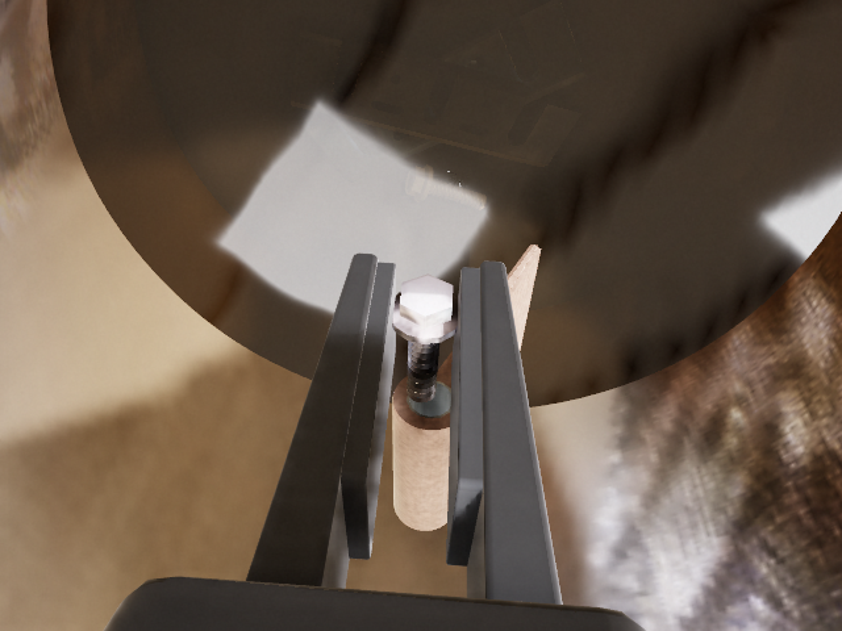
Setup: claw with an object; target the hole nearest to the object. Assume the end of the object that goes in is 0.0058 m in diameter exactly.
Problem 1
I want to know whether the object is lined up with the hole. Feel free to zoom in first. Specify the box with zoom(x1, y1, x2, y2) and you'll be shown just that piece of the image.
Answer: zoom(290, 220, 510, 440)
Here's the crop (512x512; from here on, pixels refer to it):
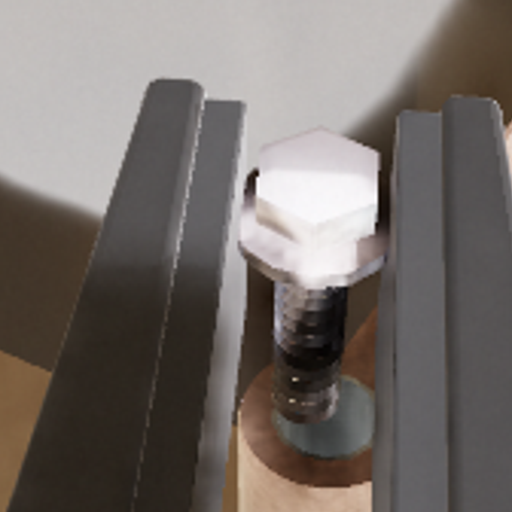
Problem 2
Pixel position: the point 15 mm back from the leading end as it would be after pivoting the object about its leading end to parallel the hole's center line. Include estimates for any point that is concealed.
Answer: [310, 281]
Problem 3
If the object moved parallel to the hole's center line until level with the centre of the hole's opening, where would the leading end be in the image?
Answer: [304, 419]
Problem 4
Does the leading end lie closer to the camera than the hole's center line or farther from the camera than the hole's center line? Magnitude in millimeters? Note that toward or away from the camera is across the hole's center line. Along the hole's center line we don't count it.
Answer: 0.5 mm closer
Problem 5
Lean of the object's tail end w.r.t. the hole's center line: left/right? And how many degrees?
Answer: 1° right
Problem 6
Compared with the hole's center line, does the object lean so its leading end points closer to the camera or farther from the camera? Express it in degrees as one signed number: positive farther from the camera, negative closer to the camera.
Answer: +3
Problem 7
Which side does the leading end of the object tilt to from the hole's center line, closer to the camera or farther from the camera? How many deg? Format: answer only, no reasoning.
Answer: 3° farther
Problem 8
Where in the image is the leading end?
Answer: [305, 402]
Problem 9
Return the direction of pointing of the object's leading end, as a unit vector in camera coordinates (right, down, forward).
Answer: [-0.03, 0.68, 0.73]
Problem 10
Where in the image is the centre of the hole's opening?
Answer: [327, 415]
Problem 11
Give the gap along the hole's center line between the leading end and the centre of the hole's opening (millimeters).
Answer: 2.3
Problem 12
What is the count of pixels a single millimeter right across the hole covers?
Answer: 11.6
